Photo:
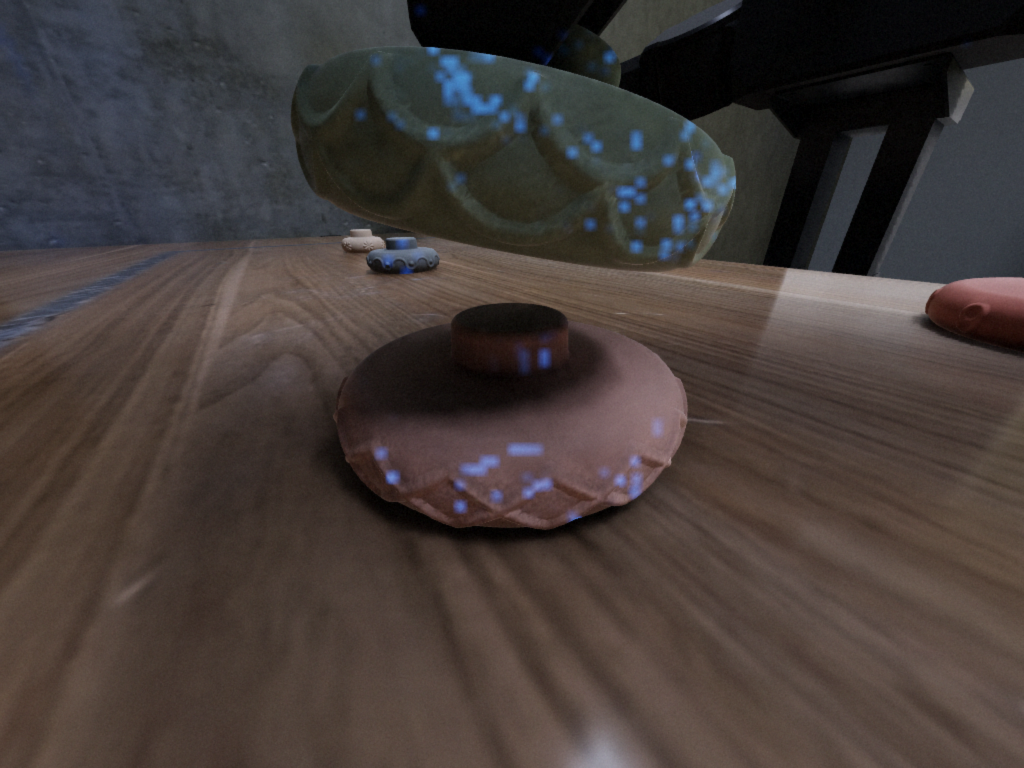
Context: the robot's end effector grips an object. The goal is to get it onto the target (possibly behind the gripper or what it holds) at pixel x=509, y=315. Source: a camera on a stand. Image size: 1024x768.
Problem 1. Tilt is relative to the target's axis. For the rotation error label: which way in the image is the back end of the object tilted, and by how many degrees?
Right, 10.8°

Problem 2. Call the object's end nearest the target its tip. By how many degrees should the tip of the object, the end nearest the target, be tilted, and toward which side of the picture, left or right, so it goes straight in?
10.8° to the right

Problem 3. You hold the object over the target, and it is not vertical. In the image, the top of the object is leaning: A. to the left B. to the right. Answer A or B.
B

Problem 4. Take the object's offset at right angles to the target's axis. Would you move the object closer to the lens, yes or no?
No

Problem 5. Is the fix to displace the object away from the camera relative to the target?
Yes

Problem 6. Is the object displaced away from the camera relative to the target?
No
